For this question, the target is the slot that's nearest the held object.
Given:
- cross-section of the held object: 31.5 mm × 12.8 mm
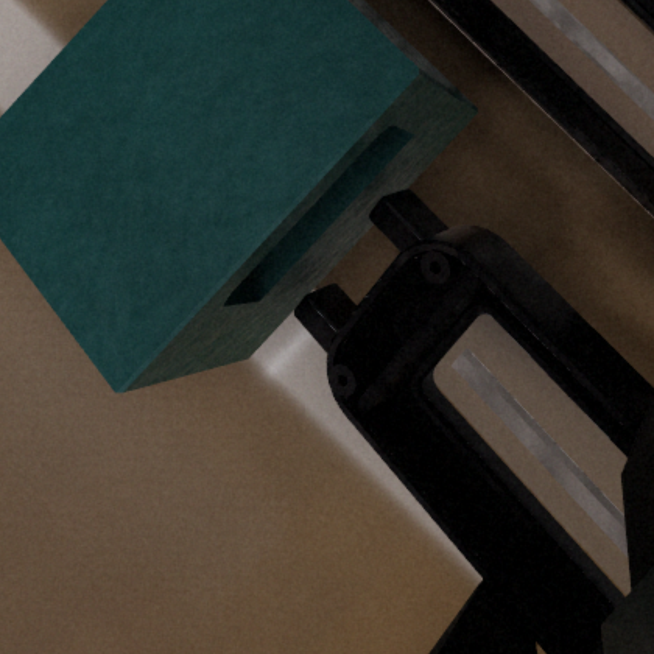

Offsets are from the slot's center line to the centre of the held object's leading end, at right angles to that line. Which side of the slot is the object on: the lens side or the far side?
the far side

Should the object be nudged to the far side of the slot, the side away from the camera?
No

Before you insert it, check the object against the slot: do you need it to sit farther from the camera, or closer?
Closer
